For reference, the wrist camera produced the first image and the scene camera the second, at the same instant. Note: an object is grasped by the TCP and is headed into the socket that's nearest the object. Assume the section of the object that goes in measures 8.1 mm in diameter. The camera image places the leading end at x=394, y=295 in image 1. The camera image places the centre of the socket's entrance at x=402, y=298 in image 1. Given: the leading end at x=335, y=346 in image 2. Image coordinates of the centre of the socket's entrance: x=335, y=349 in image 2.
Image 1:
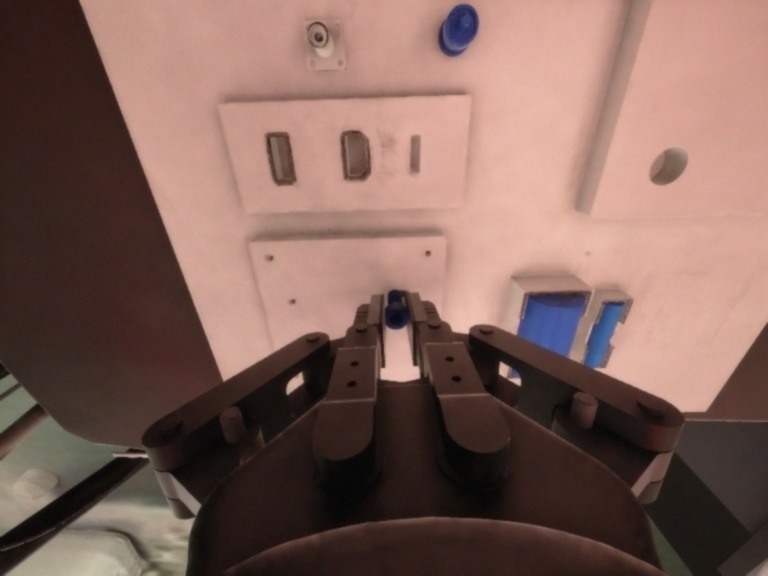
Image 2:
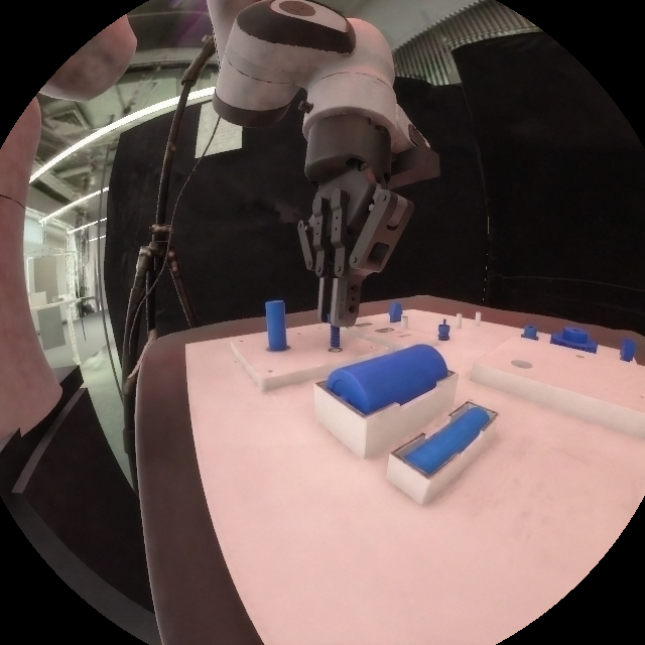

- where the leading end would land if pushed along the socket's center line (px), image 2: x=335, y=347
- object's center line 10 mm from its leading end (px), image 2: x=335, y=334
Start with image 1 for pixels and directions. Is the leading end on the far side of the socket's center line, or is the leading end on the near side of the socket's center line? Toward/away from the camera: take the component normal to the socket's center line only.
near side
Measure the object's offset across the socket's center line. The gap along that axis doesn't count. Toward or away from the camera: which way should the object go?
Away from the camera
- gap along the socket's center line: 1 mm
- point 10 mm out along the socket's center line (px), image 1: x=404, y=307
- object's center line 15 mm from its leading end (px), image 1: x=395, y=307
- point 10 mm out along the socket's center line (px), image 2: x=334, y=338
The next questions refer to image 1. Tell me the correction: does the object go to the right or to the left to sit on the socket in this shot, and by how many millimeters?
To the right, 5 millimeters
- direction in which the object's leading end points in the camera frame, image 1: [0.00, -0.44, 0.90]
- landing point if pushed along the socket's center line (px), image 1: x=394, y=294
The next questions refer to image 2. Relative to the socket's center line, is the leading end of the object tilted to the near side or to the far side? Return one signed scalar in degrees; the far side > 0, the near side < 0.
-1.0
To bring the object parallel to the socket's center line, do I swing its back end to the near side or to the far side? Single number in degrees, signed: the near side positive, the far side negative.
1.0
